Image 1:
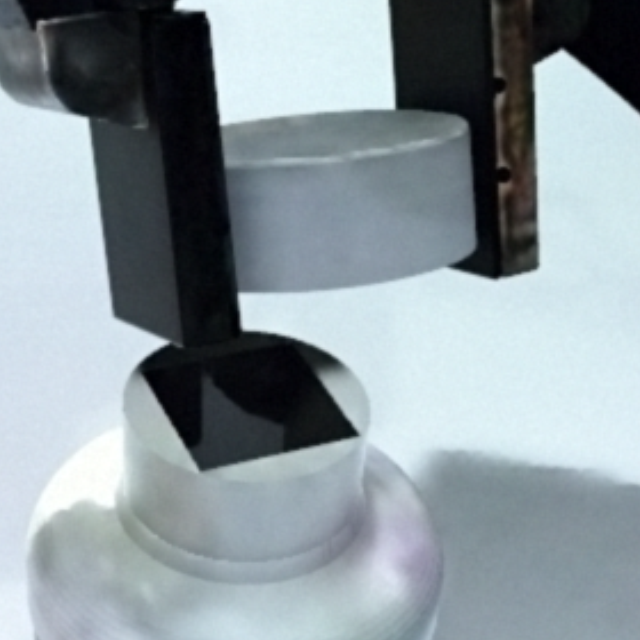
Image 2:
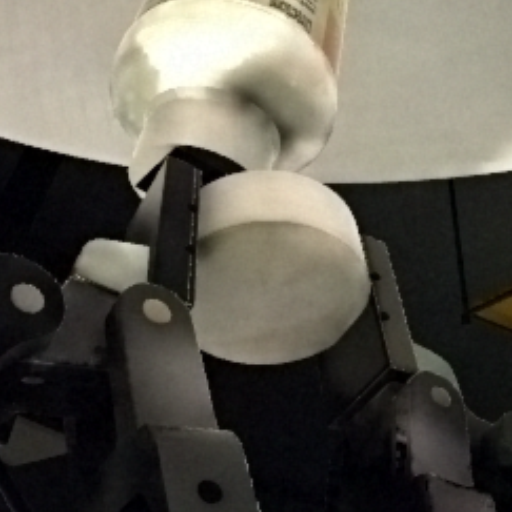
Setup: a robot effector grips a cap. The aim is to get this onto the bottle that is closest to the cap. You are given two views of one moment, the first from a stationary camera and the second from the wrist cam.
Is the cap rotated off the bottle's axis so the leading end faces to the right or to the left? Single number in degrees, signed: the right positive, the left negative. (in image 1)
11
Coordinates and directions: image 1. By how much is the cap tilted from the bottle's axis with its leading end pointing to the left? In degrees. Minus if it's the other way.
-11
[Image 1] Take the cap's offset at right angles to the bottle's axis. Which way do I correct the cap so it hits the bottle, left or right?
left
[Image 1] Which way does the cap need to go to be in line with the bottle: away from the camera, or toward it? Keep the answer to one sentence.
It needs to go toward the camera.
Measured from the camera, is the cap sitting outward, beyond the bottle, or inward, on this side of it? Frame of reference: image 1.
Outward
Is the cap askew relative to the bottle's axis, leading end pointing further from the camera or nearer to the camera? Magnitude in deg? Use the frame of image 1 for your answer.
20° nearer
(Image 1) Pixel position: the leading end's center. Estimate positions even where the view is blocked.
[322, 255]
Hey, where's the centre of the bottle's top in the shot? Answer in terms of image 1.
[247, 401]
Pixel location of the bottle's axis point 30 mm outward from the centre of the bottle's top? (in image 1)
[262, 190]
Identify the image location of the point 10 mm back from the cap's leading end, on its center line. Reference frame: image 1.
[315, 176]
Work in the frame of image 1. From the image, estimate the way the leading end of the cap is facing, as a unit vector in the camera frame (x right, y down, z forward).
[0.08, 0.94, 0.34]
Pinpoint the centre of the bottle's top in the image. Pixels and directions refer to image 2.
[195, 189]
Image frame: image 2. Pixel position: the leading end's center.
[263, 248]
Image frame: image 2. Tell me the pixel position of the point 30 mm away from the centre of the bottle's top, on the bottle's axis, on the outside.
[161, 310]
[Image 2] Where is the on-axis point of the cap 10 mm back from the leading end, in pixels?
[265, 281]
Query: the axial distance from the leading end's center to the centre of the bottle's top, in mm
12.6
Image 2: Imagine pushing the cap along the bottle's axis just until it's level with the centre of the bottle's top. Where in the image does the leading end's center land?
[273, 198]
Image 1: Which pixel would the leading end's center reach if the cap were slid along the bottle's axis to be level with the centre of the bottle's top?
[314, 336]
